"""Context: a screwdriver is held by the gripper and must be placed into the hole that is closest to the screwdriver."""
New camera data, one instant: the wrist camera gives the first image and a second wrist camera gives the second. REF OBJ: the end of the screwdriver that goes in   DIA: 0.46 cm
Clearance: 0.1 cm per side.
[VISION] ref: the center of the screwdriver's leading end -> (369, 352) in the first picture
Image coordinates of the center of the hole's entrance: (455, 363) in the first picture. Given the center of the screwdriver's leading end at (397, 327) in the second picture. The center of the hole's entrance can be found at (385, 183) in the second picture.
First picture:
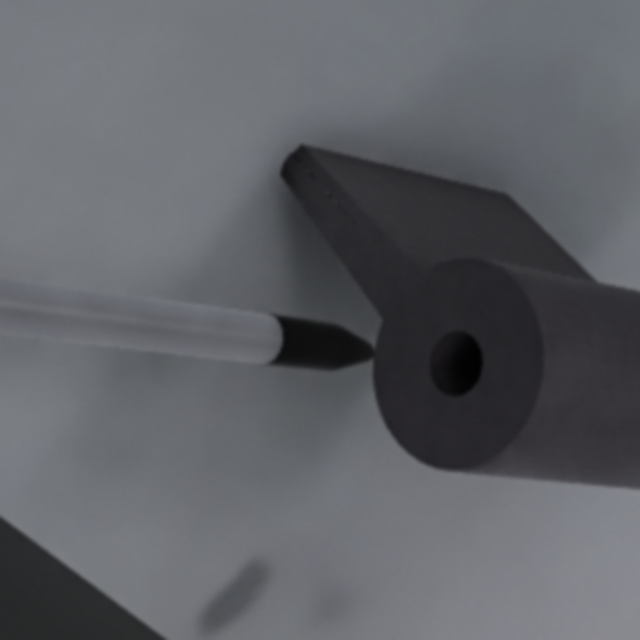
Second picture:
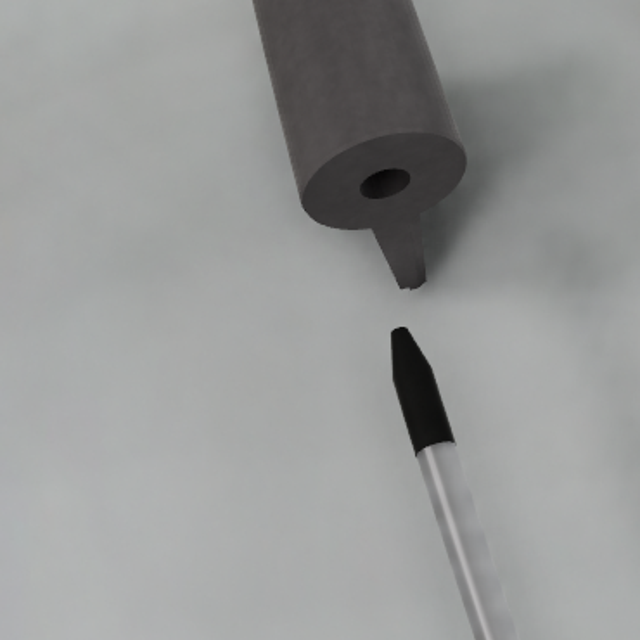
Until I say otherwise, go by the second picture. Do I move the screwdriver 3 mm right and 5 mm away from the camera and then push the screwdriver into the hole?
Yes. It's already straight, so go ahead.
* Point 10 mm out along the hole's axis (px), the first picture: (394, 354)
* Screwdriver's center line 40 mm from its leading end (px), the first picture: (59, 311)
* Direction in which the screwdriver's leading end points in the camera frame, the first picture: [0.65, 0.10, 0.75]
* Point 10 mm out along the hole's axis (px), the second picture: (405, 251)
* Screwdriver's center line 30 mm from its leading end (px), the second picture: (478, 583)
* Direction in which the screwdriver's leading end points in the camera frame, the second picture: [-0.32, -0.90, 0.28]
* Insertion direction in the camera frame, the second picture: [-0.32, -0.91, 0.27]
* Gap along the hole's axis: 21 mm
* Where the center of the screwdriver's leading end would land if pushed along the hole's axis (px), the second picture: (352, 171)
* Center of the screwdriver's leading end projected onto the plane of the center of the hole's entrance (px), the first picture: (504, 372)
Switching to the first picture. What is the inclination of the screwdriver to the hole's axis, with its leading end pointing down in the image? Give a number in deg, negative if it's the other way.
-1
